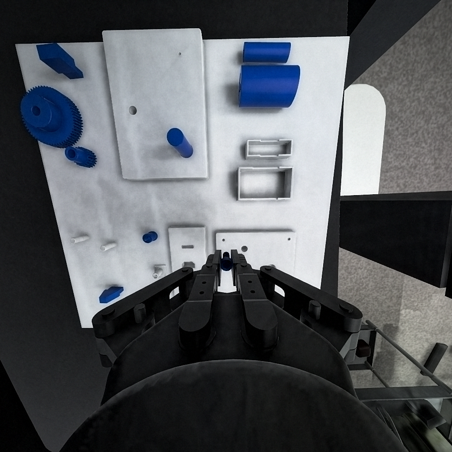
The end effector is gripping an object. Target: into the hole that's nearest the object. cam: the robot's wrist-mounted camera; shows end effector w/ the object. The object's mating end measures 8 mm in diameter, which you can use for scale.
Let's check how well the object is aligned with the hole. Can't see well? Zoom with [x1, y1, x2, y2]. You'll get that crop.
[170, 210, 270, 310]
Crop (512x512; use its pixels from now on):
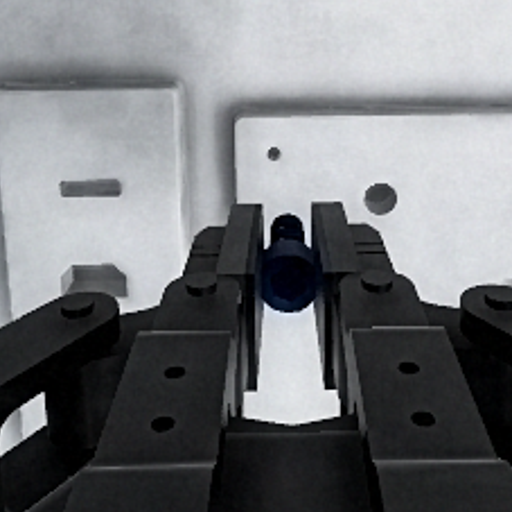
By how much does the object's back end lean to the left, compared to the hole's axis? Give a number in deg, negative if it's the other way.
-1
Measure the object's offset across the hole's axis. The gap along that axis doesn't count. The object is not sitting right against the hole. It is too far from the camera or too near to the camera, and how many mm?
Too near to the camera, by 6 mm.
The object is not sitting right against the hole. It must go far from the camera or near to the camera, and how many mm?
Far from the camera, by 6 mm.
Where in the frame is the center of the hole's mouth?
(380, 199)
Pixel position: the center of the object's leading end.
(287, 229)
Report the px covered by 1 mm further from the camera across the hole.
3.5
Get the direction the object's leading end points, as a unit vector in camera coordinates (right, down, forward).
[-0.01, -0.18, 0.98]
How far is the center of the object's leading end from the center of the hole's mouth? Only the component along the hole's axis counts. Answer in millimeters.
26 mm
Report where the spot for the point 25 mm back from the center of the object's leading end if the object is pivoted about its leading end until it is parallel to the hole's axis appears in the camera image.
(286, 276)
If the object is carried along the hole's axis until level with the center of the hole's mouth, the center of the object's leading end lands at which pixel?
(287, 193)
